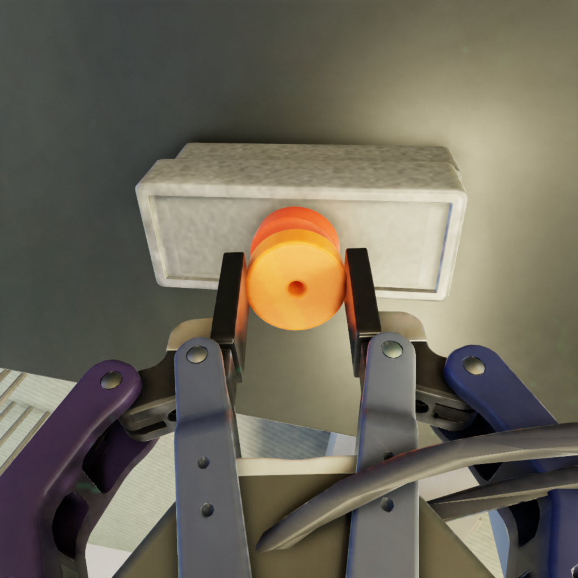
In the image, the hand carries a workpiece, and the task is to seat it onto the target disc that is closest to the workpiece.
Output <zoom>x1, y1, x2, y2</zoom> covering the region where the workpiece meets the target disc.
<zoom>200, 180, 400, 380</zoom>
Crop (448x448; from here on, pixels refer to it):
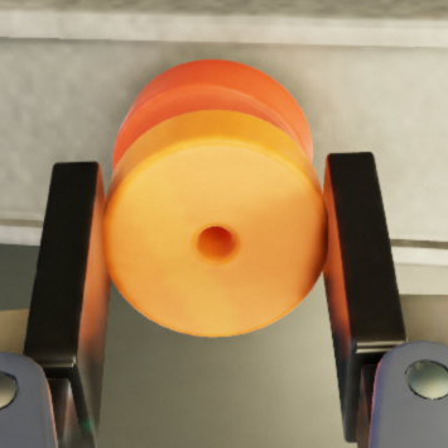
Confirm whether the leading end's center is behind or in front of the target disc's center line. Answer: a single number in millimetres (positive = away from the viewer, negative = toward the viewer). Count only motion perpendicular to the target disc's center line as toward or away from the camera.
-2.2
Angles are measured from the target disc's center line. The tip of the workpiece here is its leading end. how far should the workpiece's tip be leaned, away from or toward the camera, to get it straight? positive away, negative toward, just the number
-6°
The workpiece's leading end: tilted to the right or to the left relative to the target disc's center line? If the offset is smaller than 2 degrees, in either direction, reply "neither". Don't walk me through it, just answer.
left
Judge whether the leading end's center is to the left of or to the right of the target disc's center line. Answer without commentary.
right
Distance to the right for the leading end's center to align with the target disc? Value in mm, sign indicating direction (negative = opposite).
-2.1
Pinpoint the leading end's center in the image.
x=214, y=208
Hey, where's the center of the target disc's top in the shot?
x=208, y=178
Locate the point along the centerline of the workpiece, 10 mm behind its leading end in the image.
x=215, y=239
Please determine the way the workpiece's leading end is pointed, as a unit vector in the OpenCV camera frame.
[0.00, -0.49, 0.87]
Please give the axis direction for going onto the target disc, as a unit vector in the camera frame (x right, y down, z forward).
[0.14, -0.54, 0.83]
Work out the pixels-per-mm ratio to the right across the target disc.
5.9
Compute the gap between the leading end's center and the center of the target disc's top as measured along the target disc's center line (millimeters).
12.5 mm
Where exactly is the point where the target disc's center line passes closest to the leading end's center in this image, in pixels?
x=198, y=216
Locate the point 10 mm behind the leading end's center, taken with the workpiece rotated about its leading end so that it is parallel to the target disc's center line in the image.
x=205, y=243
